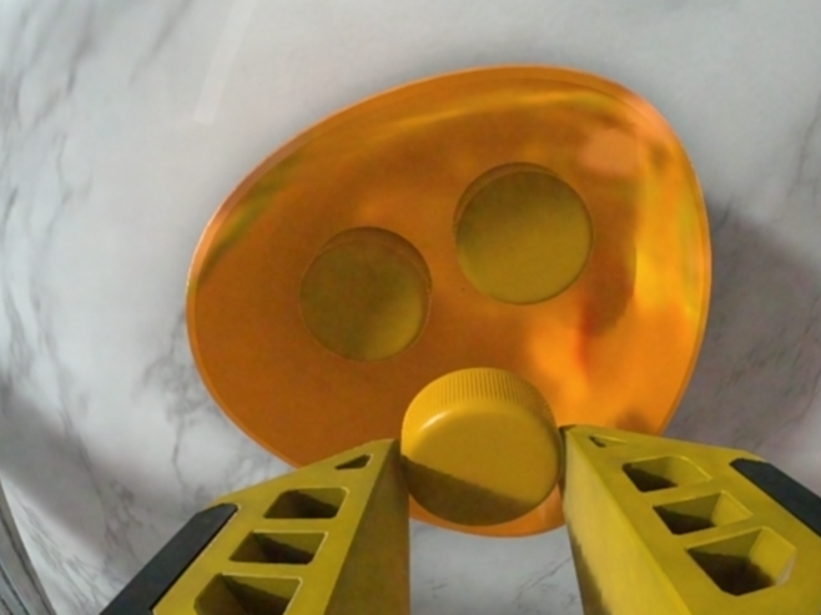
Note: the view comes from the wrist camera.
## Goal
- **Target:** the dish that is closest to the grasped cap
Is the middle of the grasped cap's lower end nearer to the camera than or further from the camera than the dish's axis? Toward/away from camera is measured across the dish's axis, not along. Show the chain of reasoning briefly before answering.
Leading end at (479, 435), dish at (468, 363)
Gap along the axis ≈ 6.1 mm
Pushed straight in, it lands at (477, 415)
Its miss has a component of 52.4 px further from the camera
Scale that way ≈ 4.04 px/mm
Offset = 52.4 / 4.04 = 13.0 mm
Answer: further
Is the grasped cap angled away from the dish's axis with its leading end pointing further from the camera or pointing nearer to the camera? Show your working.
If it were straight, the grasped cap would be seen about 41° from end-on
It's seen about 35° from end-on
Its tail end leans 41 - 35 = 6° nearer to the camera, so its leading end points further from the camera
Answer: further
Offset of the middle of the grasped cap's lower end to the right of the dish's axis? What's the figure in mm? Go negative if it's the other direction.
0.9
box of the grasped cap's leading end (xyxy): [402, 367, 554, 491]
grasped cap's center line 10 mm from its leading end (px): (482, 466)
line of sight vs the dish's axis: 33°
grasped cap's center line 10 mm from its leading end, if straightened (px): (482, 470)
